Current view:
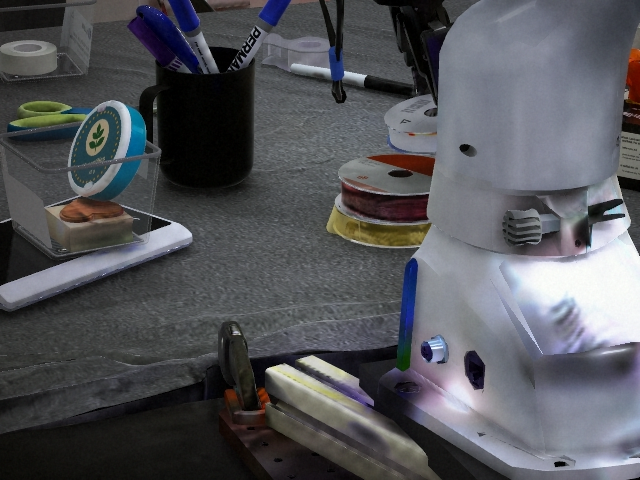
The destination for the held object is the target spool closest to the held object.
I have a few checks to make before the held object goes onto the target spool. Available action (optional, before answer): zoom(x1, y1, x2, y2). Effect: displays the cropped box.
zoom(290, 0, 610, 320)
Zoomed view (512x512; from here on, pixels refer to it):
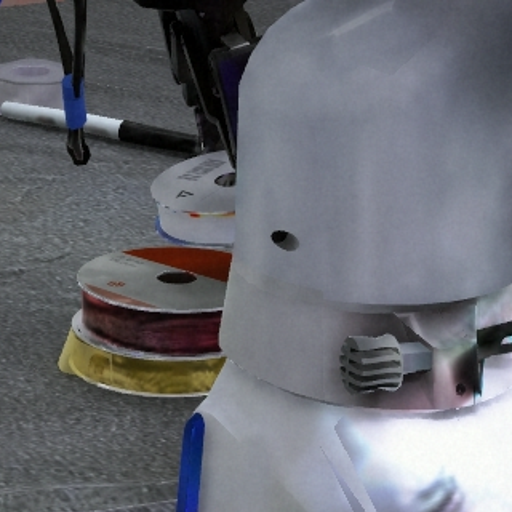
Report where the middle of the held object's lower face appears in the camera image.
(238, 215)
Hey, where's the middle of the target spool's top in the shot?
(177, 276)
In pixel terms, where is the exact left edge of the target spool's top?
(76, 274)
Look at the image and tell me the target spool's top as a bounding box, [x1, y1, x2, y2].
[76, 245, 277, 309]
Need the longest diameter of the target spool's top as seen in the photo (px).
201 px
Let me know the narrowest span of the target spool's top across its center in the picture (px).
64 px
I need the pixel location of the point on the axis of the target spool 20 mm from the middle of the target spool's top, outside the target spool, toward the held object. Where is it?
(177, 238)
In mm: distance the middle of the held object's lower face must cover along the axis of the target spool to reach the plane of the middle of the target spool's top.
34 mm
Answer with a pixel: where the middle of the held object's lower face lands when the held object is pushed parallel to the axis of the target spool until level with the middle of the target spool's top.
(236, 280)
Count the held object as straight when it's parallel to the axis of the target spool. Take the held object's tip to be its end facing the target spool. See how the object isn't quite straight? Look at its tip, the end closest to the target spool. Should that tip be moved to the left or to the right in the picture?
Left
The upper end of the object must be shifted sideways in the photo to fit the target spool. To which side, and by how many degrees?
Right, 8.7°
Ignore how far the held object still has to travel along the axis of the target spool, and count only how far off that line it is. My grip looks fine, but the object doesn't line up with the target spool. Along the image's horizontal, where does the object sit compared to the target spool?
To the right of it.
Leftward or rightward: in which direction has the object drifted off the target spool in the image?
Rightward
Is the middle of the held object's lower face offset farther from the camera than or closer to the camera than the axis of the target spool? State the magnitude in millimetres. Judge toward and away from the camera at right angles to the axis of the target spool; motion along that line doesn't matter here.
Unclear from this view: probably between 12 mm closer and 1 mm closer. A closer look or another angle would help.
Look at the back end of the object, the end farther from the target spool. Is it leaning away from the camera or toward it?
Toward it
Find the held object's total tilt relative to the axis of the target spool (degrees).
9.6°
